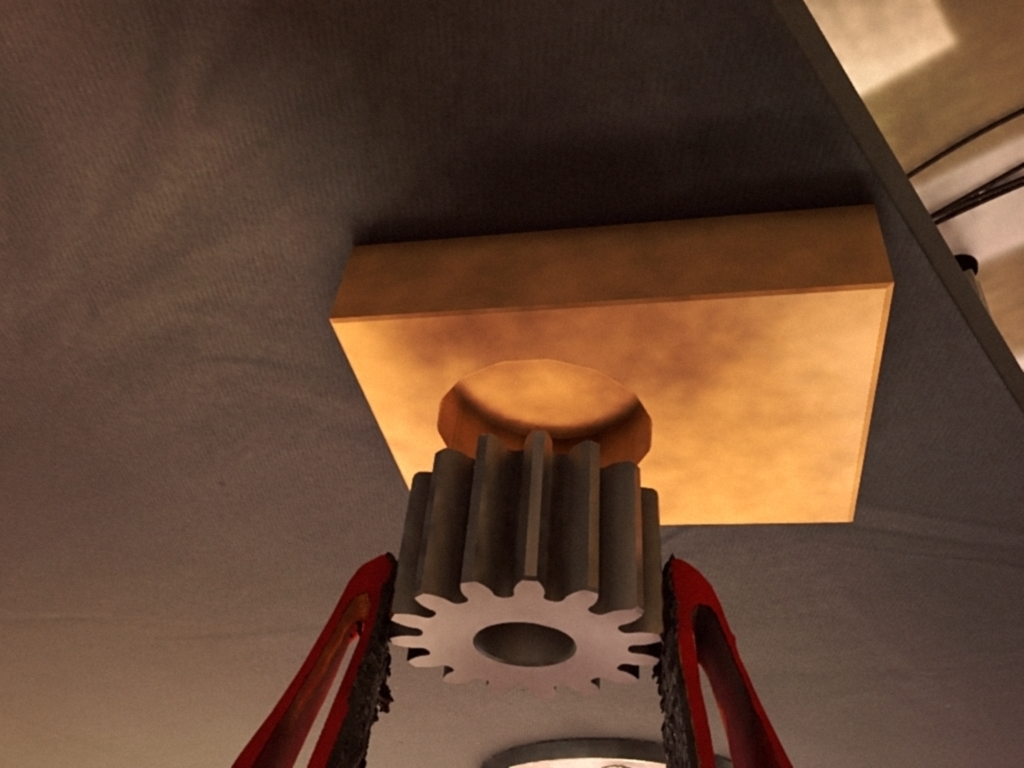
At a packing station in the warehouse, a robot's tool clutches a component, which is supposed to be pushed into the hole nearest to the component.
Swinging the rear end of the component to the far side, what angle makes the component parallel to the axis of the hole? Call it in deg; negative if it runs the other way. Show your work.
Leading end at [533, 504]
20 mm back along its center line: [526, 613]
If it were straight, that would be at [523, 612]
The difference has a component of 0.4 px to the far side
At about 2.93 px/mm, that's 0.4 / 2.93 = 0.1 mm
Its rear end leans asin(0.1 / 20) = 0° that way
Answer: 0

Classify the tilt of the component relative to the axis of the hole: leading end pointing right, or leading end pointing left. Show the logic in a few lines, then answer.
Leading end at [533, 504]
20 mm back along its center line: [526, 613]
If it were straight, that would be at [523, 612]
The difference has a component of 3.5 px right
At about 6.41 px/mm, that's 3.5 / 6.41 = 0.5 mm
Its rear end leans asin(0.5 / 20) = 1° that way, so its leading end points left
Answer: left

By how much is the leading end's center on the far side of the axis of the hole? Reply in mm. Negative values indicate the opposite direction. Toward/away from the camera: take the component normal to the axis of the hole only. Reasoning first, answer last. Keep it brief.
Leading end at [533, 504], hole at [543, 432]
Gap along the axis ≈ 27.9 mm
Pushed straight in, it lands at [545, 381]
Its miss has a component of 50.7 px to the near side
Scale that way ≈ 3.2 px/mm
Offset = 50.7 / 3.2 = 15.8 mm
Answer: -15.8

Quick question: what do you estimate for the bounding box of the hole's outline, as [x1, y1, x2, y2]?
[438, 359, 652, 493]

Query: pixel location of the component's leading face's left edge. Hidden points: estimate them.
[409, 494]

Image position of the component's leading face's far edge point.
[528, 565]

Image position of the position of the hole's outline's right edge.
[652, 442]

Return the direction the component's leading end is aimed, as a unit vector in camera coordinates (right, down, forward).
[0.07, -0.76, 0.64]

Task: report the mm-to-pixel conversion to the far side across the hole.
3.0

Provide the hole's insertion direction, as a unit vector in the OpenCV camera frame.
[0.10, -0.76, 0.65]
